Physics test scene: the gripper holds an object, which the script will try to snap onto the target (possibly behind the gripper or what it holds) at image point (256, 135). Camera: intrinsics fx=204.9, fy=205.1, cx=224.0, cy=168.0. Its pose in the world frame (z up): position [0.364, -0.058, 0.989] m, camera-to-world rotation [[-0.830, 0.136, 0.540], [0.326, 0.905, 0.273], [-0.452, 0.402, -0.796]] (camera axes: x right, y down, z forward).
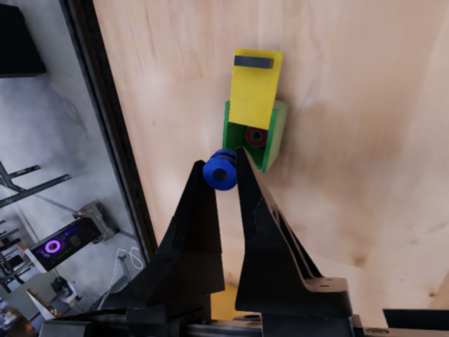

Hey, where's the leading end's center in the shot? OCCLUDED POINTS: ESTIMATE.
(226, 164)
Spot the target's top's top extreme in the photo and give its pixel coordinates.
(257, 123)
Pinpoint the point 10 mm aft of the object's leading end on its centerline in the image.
(222, 171)
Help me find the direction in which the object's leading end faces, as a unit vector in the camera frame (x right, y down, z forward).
[0.27, -0.45, 0.85]
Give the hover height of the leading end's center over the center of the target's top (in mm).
42.9 mm
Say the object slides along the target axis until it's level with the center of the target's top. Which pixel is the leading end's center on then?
(251, 142)
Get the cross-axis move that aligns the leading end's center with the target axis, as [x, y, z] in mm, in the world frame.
[-4.9, -3.9, 0.0]
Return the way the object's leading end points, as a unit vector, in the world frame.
[0.17, -0.09, -0.98]
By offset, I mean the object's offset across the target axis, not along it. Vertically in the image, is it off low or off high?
Low
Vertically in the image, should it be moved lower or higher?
Higher
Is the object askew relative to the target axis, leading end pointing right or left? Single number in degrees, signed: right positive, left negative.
-11
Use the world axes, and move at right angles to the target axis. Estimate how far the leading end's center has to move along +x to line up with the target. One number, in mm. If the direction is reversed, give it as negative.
-4.9
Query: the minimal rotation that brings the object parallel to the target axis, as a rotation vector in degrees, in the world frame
[5, 10, 0]
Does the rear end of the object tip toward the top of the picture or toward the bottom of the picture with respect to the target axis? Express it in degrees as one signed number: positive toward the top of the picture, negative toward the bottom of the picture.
-1
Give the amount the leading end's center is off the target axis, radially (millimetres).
6.2 mm
